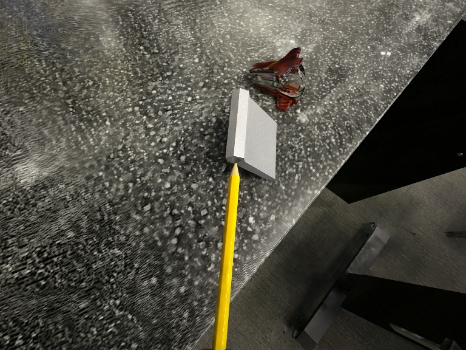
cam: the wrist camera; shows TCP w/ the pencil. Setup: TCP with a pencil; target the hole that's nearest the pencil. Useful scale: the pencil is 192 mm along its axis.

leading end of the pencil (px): (236, 159)
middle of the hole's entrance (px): (235, 159)
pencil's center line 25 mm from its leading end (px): (233, 191)
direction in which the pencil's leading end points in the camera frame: [0.09, -0.92, 0.39]
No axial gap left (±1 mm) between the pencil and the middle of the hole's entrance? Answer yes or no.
yes
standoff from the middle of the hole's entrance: 0.5 mm
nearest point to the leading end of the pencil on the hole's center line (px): (235, 160)
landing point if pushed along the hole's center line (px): (236, 159)
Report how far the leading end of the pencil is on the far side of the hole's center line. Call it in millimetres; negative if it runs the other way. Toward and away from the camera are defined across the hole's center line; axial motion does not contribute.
-1.7
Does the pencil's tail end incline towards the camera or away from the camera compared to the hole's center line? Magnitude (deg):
5 deg towards
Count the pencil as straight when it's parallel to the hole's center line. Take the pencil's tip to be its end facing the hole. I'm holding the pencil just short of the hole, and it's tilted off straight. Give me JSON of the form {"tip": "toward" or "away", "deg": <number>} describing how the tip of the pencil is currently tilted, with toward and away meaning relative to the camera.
{"tip": "away", "deg": 5}
